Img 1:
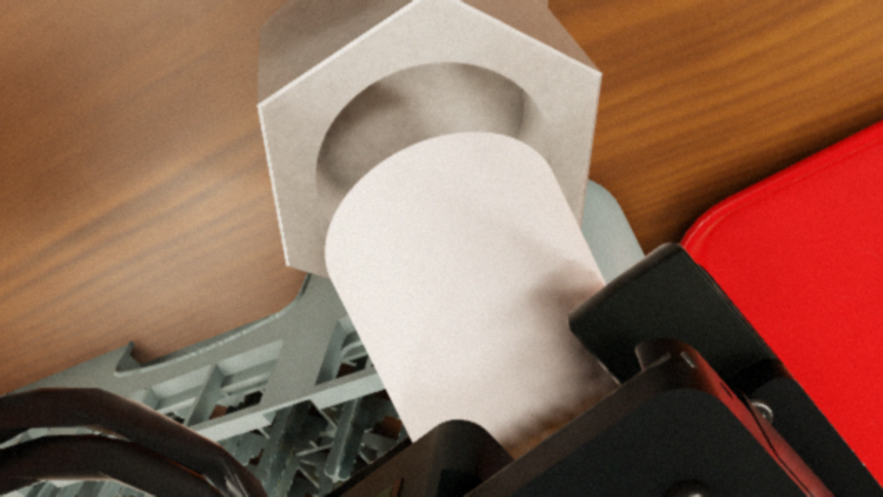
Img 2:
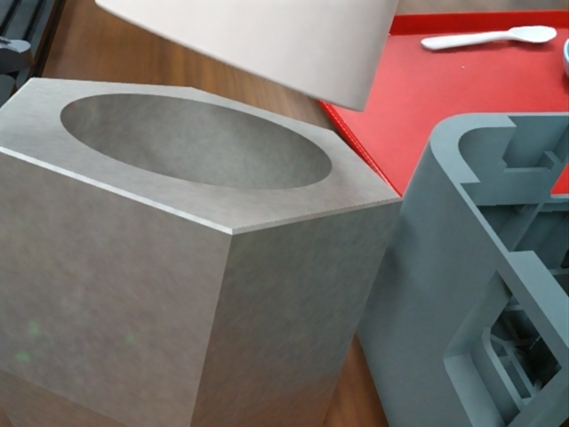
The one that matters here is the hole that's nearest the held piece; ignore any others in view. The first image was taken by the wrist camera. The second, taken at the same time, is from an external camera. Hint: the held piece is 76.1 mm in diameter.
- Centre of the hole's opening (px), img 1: [437, 175]
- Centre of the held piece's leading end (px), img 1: [444, 232]
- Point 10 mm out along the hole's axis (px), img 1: [442, 192]
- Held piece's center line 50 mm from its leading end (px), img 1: [504, 355]
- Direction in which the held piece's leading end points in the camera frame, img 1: [-0.32, -0.67, 0.67]
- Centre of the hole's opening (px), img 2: [204, 133]
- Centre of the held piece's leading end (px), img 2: [236, 60]
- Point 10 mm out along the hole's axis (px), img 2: [210, 100]
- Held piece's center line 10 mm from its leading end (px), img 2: [249, 24]
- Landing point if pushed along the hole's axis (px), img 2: [221, 140]
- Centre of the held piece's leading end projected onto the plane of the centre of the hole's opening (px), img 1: [432, 191]

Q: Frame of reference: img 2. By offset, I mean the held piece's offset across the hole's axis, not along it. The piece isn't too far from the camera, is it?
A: No, it isn't.

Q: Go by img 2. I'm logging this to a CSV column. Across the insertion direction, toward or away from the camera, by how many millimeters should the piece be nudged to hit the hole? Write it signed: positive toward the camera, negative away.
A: -3.9

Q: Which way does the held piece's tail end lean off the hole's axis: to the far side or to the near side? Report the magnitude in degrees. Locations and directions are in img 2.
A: Far side, 5°

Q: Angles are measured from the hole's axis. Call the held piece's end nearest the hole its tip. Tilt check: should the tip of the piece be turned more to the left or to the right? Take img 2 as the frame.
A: right

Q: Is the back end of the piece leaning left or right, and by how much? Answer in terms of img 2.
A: Right, 9°

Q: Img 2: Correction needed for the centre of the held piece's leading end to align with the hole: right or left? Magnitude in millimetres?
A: Left, 5.1 mm

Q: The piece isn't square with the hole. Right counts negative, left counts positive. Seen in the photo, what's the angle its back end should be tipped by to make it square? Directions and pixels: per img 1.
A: 6°

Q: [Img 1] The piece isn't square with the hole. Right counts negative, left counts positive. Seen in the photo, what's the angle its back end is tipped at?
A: -6°
